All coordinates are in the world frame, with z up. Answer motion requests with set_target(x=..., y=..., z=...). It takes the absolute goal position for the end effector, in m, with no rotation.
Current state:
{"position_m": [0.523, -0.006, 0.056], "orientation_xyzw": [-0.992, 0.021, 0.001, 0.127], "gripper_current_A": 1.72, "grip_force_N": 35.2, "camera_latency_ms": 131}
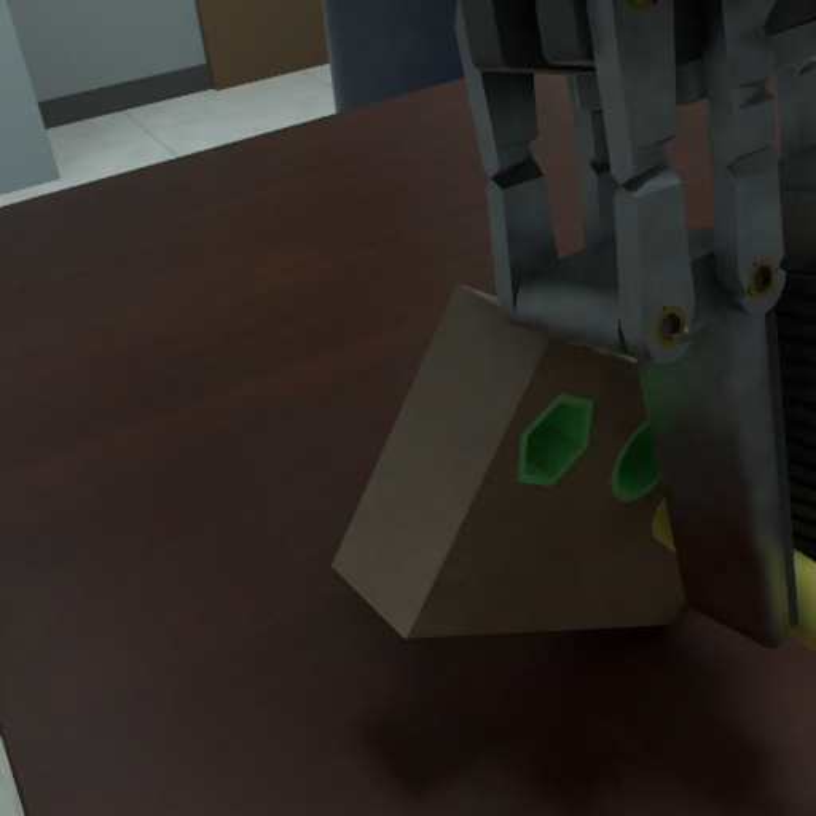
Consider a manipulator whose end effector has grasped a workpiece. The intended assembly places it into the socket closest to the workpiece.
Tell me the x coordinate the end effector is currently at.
0.523
